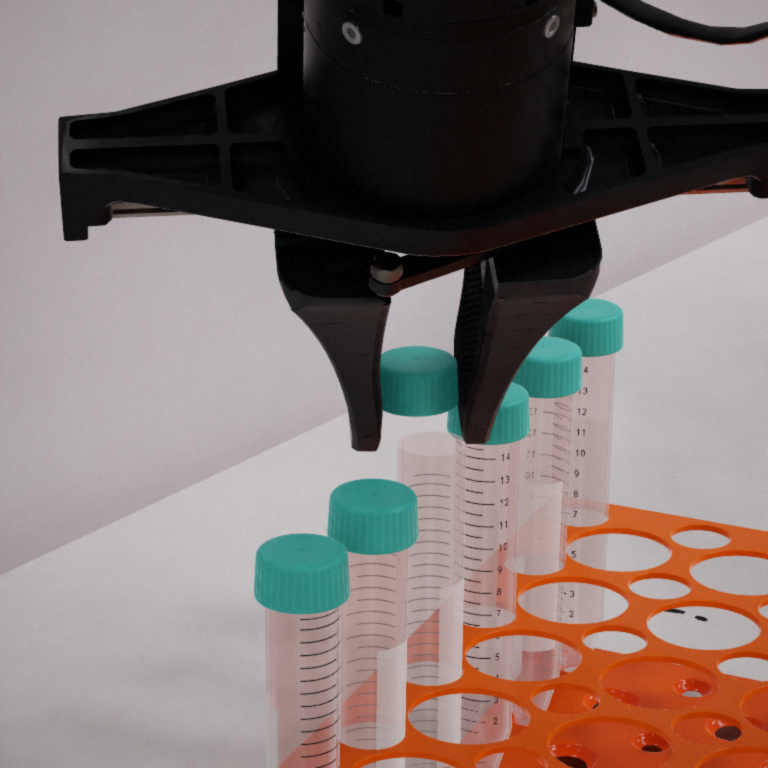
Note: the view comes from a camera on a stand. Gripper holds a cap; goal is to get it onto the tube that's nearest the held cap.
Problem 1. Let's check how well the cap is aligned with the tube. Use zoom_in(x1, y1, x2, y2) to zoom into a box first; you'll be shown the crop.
zoom_in(340, 310, 490, 460)
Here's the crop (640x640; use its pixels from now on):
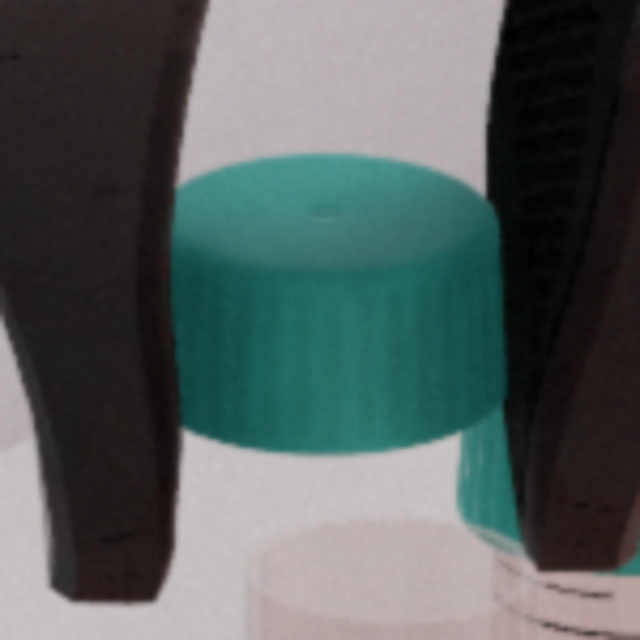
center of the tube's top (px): (391, 568)
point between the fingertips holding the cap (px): (326, 455)
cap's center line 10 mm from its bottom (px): (324, 223)
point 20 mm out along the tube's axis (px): (396, 238)
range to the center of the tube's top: 63.9 cm
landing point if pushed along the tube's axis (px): (322, 519)
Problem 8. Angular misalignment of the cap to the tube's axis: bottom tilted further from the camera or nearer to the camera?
further
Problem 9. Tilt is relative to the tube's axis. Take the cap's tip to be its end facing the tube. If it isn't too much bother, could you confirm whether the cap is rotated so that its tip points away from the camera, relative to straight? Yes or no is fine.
Yes
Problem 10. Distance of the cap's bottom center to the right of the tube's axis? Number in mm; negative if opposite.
-4.0
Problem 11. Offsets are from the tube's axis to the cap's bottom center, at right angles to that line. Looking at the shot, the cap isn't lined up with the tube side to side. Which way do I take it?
Right
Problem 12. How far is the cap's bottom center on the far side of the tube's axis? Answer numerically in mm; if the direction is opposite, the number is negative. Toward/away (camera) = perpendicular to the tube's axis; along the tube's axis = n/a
7.4
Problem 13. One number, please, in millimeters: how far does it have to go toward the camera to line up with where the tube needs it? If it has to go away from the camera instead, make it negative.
+7.4 mm
